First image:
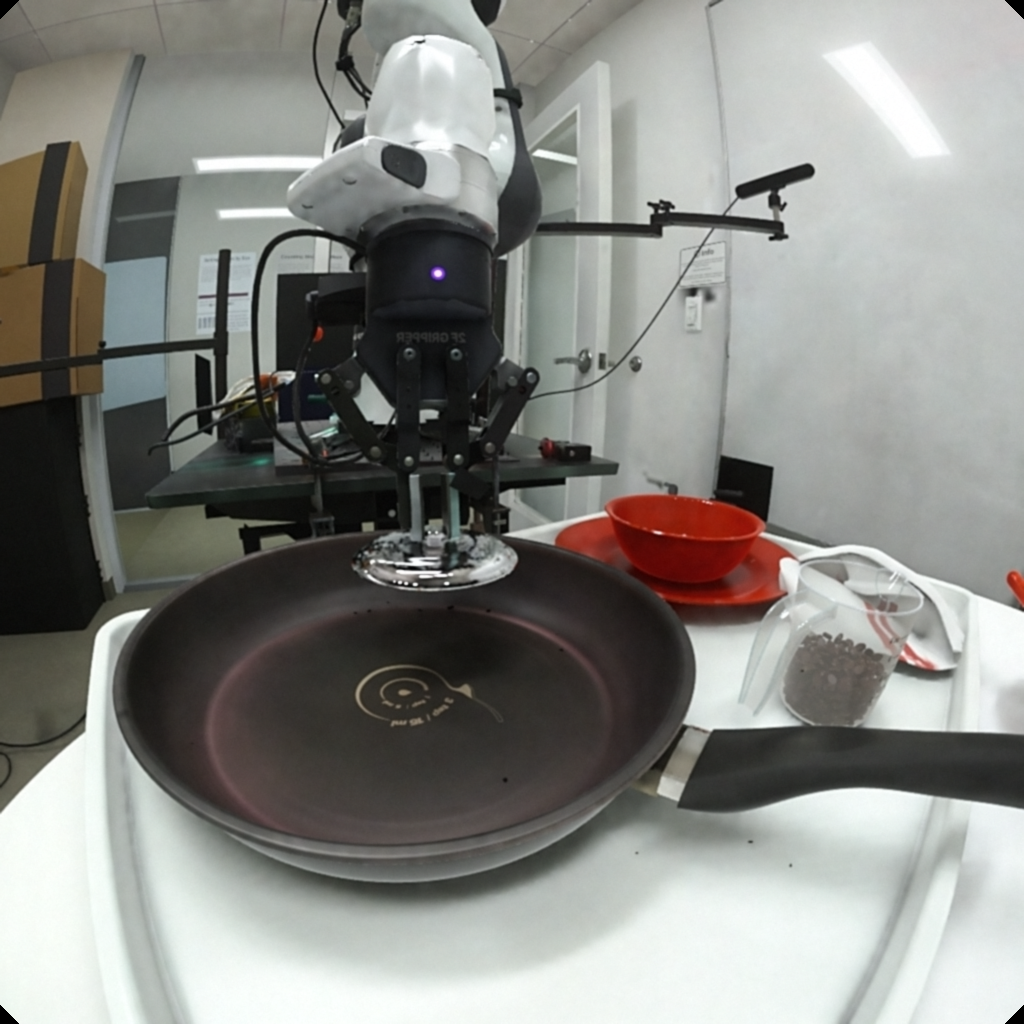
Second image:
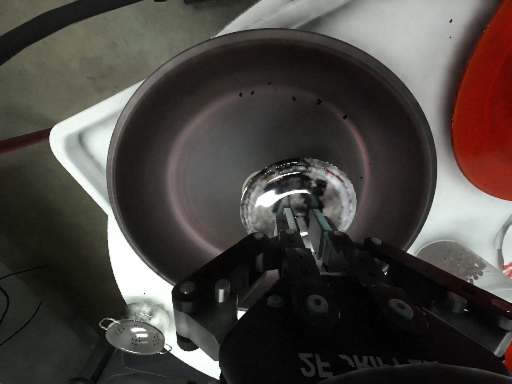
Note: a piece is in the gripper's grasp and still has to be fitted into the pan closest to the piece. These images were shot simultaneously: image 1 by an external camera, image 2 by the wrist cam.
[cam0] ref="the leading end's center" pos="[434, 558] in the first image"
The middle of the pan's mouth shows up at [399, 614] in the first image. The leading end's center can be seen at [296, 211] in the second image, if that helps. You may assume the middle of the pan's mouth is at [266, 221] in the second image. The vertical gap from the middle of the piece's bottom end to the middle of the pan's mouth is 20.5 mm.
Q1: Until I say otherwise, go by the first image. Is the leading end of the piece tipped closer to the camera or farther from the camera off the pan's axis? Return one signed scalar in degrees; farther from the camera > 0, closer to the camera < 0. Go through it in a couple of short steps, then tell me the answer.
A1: Leading end at [434, 558]
10 mm back along its center line: [434, 542]
If it were straight, that would be at [434, 542]
The difference has a component of 0.1 px farther from the camera
At about 0.56 px/mm, that's 0.1 / 0.56 = 0.2 mm
Its back end leans asin(0.2 / 10) = 1° that way, so its leading end points closer to the camera
Answer: -1

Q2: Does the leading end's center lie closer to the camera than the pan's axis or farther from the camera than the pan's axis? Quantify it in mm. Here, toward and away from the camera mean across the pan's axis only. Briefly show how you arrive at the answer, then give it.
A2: The first image: leading end at [434, 558], pan at [399, 614]
The second image: leading end at [296, 211], pan at [266, 221]
Let g be the gap along the axis, d the offset away from the first image's camera, and s the offset to the right in the first image
s ≈ 21.4 mm
In the first image it looks 31.2 mm out along the axis: 0.89 g + 0.45 d - 0.02 s = 31.2
In the second image it looks -8.1 mm out along the axis: 0.61 g - 0.79 d + 0.12 s = -8.1
Solving: g = 20.6 mm, d = 29.4 mm
Answer: farther, 29.4 mm
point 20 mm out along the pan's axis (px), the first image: [397, 580]
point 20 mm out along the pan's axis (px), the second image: [267, 234]
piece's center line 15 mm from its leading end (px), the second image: [299, 222]
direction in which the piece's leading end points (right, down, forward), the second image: [0.03, -0.47, 0.88]
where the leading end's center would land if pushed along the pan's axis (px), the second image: [293, 199]
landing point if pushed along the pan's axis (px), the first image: [435, 590]

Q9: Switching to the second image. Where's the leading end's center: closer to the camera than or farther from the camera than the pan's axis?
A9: closer

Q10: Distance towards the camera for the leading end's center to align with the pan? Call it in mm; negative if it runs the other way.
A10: -22.8
